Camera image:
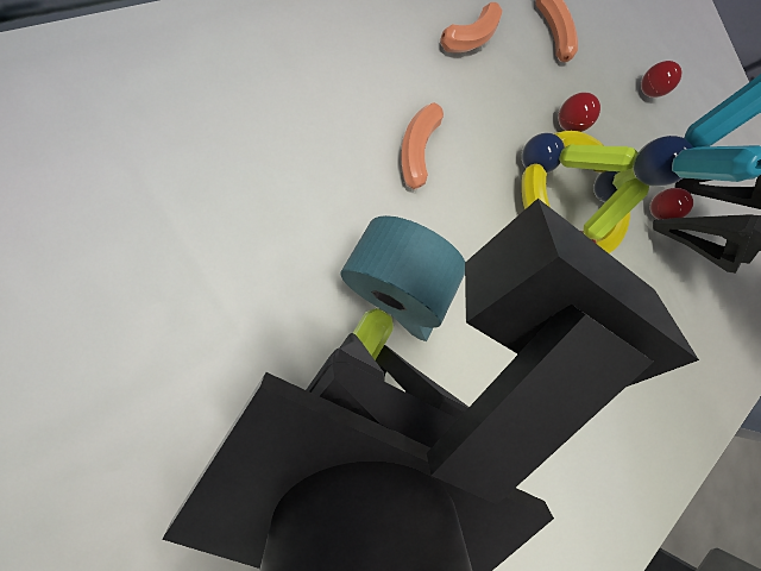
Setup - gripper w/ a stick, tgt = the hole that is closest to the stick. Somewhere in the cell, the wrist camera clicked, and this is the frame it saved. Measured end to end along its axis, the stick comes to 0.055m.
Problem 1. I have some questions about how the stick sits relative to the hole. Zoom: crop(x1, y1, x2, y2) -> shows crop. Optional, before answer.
crop(330, 260, 450, 380)
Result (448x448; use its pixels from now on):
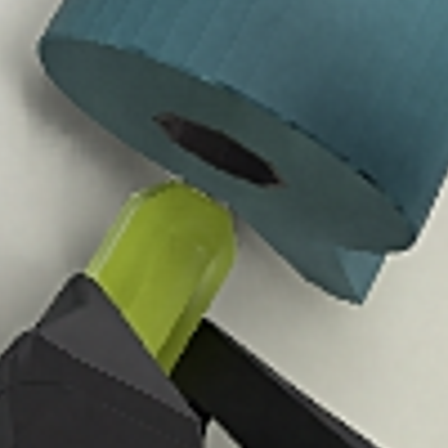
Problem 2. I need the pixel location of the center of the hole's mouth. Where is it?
(219, 152)
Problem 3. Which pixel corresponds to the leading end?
(202, 195)
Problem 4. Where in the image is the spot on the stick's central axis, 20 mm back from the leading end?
(137, 305)
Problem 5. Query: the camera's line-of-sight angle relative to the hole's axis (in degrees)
76.6°
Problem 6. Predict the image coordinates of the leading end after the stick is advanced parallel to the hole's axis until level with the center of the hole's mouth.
(221, 158)
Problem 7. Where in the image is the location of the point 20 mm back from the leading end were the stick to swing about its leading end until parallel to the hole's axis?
(141, 308)
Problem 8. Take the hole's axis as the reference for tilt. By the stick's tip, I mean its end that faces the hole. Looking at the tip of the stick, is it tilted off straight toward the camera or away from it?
Toward
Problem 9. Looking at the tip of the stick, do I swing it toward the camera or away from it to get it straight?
Away
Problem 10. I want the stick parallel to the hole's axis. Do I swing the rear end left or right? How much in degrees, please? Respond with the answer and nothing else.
Right, 2.3°
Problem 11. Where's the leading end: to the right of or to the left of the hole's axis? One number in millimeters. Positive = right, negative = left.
0.7
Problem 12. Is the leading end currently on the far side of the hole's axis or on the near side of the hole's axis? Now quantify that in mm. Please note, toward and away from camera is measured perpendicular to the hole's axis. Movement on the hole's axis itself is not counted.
Unclear from this view: somewhere between 7.0 mm to the near side and 6.0 mm to the far side. A closer look or another angle would help.
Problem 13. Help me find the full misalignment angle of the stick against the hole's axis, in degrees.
14.4°
